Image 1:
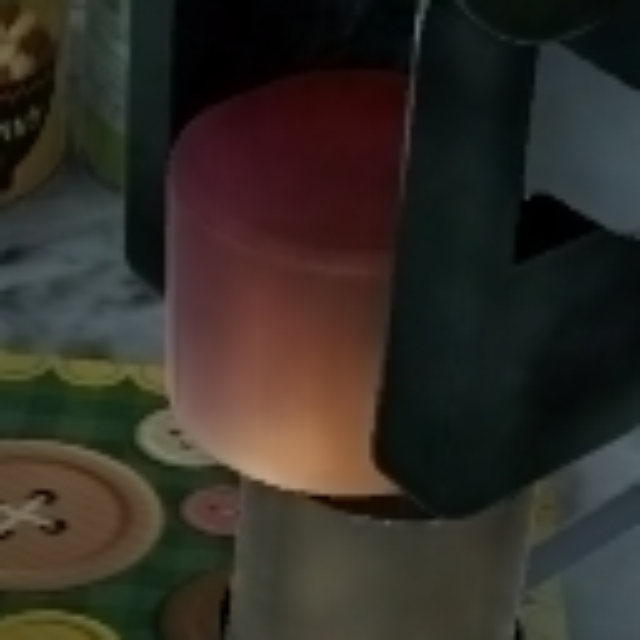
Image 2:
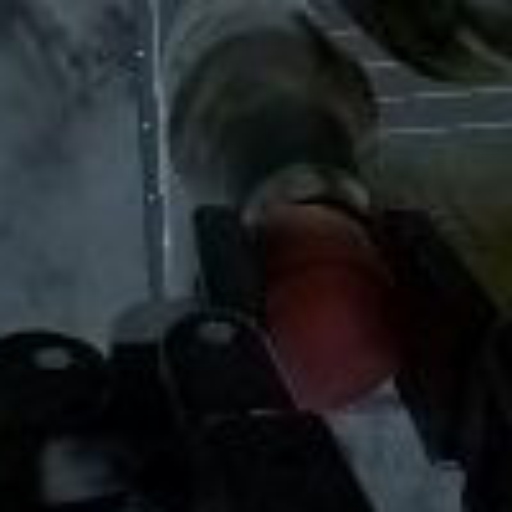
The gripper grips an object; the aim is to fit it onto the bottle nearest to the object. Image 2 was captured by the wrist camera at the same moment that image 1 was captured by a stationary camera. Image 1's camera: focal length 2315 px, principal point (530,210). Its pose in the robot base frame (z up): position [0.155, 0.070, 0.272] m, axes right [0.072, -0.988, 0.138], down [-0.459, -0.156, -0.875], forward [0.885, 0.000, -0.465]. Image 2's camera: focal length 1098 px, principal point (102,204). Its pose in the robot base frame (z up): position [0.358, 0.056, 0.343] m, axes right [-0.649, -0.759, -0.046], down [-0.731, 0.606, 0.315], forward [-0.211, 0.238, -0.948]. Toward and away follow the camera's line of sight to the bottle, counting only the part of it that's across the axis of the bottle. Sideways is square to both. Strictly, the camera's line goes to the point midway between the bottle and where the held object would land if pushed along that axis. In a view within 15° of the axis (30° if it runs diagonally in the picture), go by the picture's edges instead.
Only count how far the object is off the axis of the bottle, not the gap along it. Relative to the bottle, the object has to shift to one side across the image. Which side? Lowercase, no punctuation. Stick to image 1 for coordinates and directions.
right
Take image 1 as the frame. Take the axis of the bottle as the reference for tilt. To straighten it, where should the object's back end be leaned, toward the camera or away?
It should be leaned away from the camera.
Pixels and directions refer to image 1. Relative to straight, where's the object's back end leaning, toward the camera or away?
It's leaning toward the camera.
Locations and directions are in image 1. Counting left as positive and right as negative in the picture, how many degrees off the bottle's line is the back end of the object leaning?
2.6°
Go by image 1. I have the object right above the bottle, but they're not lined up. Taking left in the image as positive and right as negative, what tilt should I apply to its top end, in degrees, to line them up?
-2.6°
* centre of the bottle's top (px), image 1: (396,432)
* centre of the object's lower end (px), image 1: (346,383)
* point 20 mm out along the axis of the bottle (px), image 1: (429,185)
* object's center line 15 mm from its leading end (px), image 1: (356,207)
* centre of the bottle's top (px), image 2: (320,260)
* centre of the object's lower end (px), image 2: (297,277)
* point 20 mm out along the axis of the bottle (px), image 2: (340,311)
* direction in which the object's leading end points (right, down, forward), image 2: [0.01, -0.41, 0.91]
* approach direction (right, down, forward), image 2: [0.05, -0.31, 0.95]
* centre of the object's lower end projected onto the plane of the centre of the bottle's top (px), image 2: (295,270)
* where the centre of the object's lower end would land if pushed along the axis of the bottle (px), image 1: (342,416)
